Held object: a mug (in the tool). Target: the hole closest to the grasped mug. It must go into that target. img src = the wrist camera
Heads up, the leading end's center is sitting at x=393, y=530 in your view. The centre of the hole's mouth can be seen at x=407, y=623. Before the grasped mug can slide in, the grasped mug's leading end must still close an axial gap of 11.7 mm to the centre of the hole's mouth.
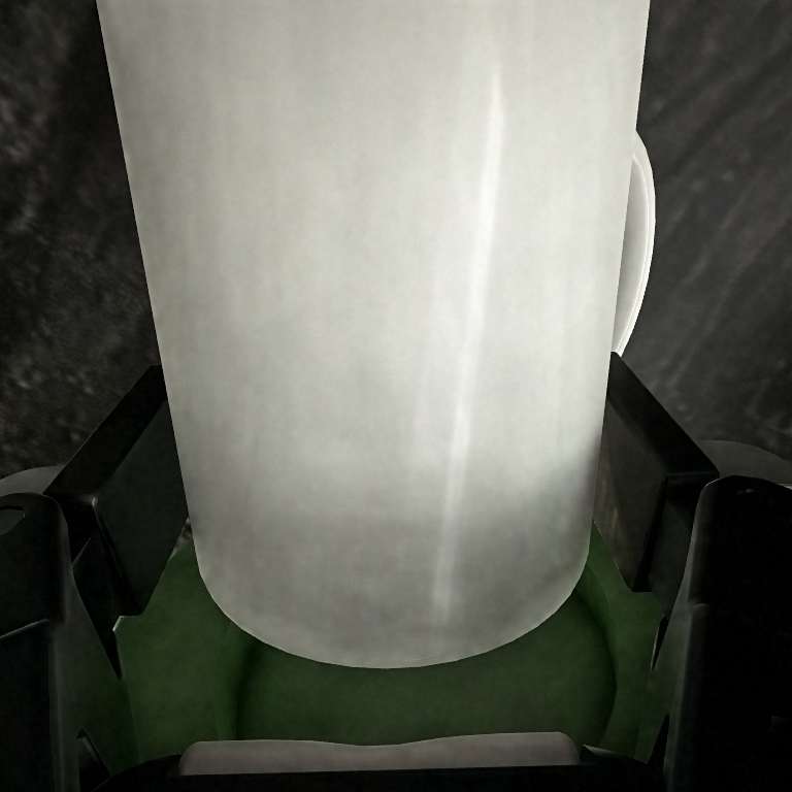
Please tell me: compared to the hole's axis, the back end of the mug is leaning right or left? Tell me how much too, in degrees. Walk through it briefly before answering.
Leading end at x=393, y=530
50 mm back along its center line: x=384, y=259
If it were straight, that would be at x=328, y=278
The difference has a component of 61.5 px right
At about 6.6 px/mm, that's 61.5 / 6.6 = 9.3 mm
Its back end leans asin(9.3 / 50) = 11° that way, so its leading end points left
So: 11° right
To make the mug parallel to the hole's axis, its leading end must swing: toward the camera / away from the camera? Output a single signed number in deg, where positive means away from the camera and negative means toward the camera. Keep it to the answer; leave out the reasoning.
9
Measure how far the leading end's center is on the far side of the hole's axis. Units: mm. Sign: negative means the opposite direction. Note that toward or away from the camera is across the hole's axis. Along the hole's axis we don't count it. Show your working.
Leading end at x=393, y=530, hole at x=407, y=623
Gap along the axis ≈ 11.7 mm
Pushed straight in, it lands at x=404, y=572
Its miss has a component of 49.7 px away from the camera
Scale that way ≈ 4.26 px/mm
Offset = 49.7 / 4.26 = 11.7 mm
So: 11.7
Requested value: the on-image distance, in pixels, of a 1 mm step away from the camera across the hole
4.7
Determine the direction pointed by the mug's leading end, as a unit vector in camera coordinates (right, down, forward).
[0.03, 0.94, 0.34]
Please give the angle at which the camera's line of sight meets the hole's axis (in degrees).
38
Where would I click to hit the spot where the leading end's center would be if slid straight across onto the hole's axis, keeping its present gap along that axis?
x=396, y=579
